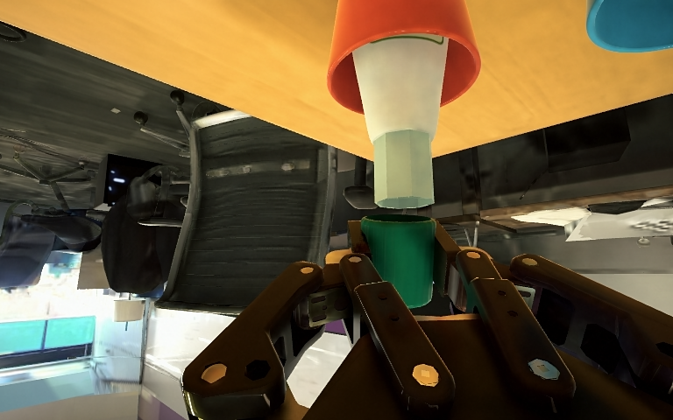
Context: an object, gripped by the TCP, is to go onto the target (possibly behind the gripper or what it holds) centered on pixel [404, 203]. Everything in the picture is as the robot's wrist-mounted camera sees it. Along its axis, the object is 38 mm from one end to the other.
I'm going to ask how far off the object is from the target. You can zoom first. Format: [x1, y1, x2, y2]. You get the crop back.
[290, 160, 460, 330]
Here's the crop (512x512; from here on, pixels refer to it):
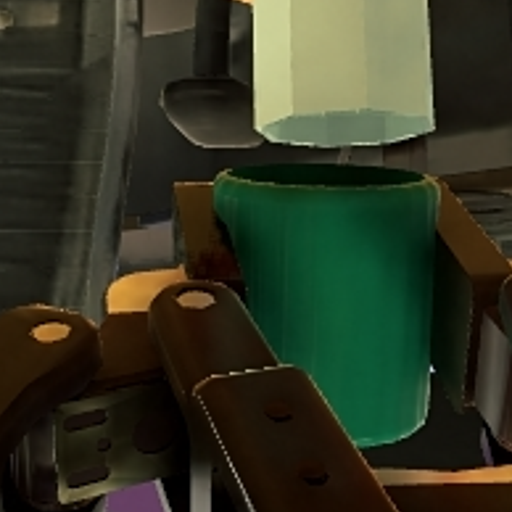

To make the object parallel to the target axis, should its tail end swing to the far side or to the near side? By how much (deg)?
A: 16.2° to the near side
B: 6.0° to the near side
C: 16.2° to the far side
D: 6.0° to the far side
A

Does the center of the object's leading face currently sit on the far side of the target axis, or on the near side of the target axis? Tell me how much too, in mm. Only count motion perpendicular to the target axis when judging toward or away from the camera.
Near side, 6 mm

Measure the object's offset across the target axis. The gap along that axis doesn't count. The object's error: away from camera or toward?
Toward the camera.

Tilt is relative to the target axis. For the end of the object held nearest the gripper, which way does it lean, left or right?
left

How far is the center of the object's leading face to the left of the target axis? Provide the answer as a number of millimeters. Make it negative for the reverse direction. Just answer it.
3
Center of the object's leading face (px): (324, 173)
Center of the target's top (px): (344, 130)
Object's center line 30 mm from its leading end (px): (320, 361)
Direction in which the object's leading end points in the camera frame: [0.00, -1.00, -0.10]
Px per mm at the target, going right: 6.3
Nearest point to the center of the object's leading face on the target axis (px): (346, 179)
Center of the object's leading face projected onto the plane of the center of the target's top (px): (322, 123)
